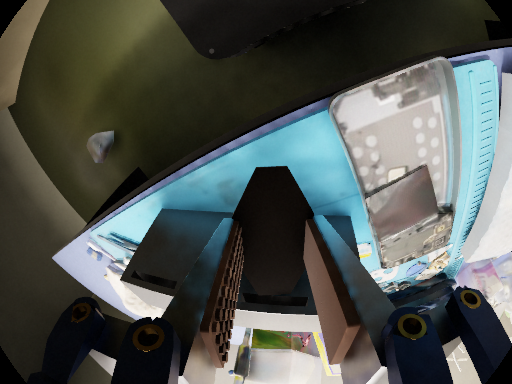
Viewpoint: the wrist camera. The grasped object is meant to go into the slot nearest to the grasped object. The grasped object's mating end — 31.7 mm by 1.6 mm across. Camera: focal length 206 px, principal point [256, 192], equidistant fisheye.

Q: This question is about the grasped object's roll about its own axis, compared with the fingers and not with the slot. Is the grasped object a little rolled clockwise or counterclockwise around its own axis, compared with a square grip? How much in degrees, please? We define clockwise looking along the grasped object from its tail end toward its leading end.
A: Counterclockwise, 1.0°
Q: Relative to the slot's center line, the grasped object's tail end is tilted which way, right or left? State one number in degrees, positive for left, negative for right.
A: -1.5
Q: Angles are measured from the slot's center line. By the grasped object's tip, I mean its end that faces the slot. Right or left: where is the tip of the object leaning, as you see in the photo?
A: left
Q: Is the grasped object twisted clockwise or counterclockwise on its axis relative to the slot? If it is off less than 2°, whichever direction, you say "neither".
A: Counterclockwise
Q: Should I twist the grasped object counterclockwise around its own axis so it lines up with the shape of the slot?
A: No
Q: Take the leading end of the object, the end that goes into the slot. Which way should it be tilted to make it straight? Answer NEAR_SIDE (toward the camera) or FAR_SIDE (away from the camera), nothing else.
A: FAR_SIDE
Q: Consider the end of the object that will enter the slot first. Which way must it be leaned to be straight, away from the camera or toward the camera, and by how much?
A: Away from the camera, 21.9°
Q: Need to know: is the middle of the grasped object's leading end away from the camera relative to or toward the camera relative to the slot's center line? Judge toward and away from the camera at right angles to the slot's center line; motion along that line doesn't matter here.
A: Away
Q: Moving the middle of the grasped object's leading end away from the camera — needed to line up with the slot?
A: No
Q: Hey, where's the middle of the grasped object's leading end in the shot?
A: [274, 293]
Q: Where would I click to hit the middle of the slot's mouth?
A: [274, 300]
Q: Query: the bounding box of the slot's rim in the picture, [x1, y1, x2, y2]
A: [240, 292, 308, 306]
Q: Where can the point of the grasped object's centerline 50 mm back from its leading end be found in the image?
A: [272, 201]
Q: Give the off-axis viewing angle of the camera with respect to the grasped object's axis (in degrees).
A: 45.4°
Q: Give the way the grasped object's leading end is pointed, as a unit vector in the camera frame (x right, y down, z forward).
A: [0.05, 0.96, 0.28]
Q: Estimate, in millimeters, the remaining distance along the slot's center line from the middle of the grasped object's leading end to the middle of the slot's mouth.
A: 5 mm
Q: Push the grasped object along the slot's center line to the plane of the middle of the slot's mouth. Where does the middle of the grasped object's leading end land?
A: [274, 297]
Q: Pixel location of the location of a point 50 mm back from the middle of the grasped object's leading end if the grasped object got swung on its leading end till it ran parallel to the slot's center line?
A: [271, 231]
